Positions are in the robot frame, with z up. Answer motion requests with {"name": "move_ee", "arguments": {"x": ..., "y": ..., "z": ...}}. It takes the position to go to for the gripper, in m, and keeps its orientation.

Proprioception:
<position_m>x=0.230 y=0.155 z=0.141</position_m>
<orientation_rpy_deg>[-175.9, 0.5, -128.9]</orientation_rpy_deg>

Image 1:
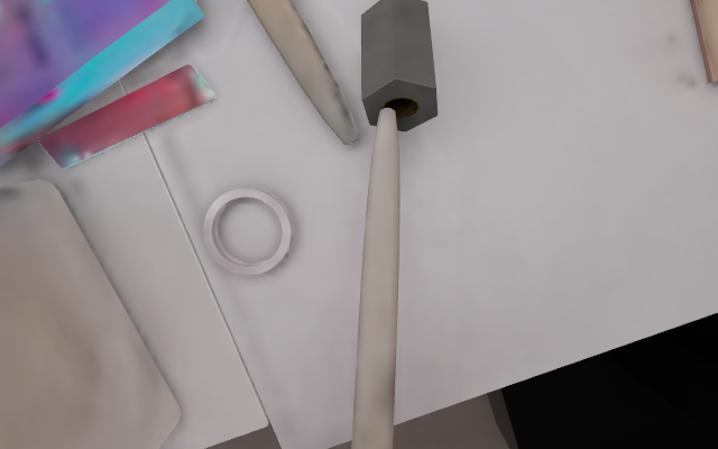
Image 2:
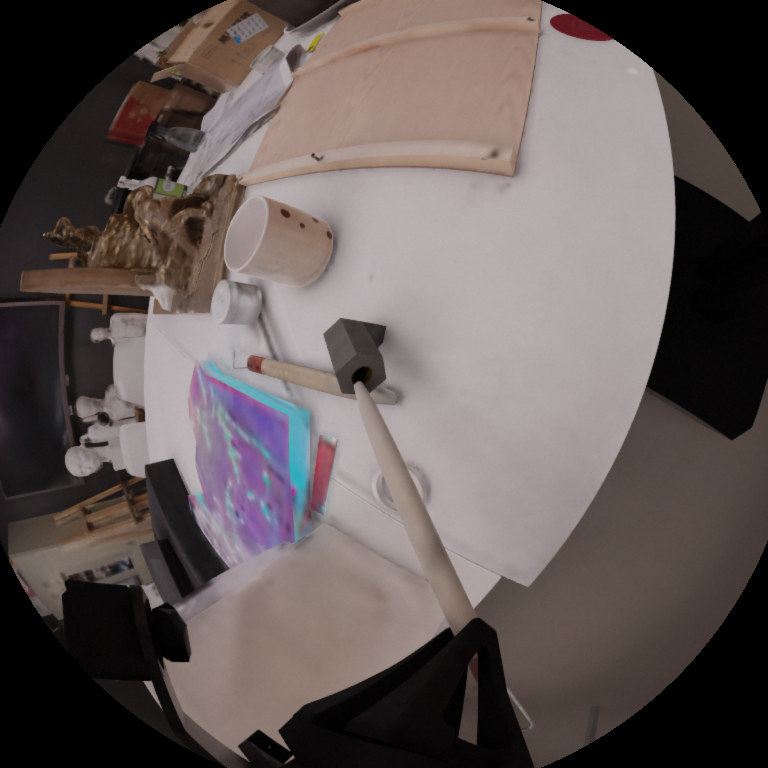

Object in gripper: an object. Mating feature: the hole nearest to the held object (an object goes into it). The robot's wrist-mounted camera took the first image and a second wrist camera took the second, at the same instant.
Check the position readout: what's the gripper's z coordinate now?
0.141
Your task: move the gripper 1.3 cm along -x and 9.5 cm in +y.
{"name": "move_ee", "arguments": {"x": 0.217, "y": 0.250, "z": 0.141}}
